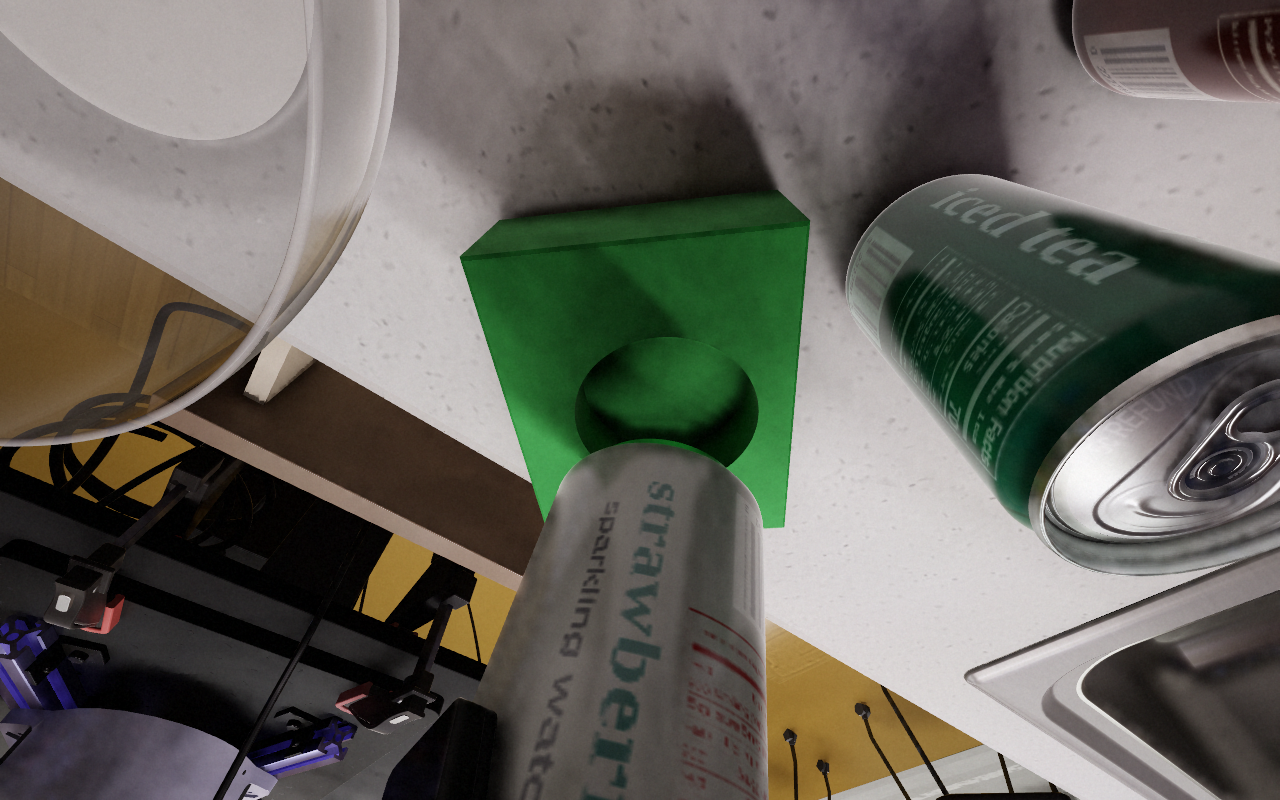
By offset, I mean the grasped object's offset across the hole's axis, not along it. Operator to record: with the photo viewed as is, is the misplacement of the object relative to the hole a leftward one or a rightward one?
Leftward
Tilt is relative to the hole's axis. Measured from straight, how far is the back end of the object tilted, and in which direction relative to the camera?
5°, away from the camera
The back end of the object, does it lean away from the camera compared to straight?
Yes
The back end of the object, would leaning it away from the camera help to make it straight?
No
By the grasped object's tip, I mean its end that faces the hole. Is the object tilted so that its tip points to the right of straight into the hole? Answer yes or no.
yes
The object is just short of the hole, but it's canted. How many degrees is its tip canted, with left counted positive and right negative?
-9°
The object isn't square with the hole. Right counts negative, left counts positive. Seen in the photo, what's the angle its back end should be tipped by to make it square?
-9°
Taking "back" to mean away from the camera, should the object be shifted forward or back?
forward
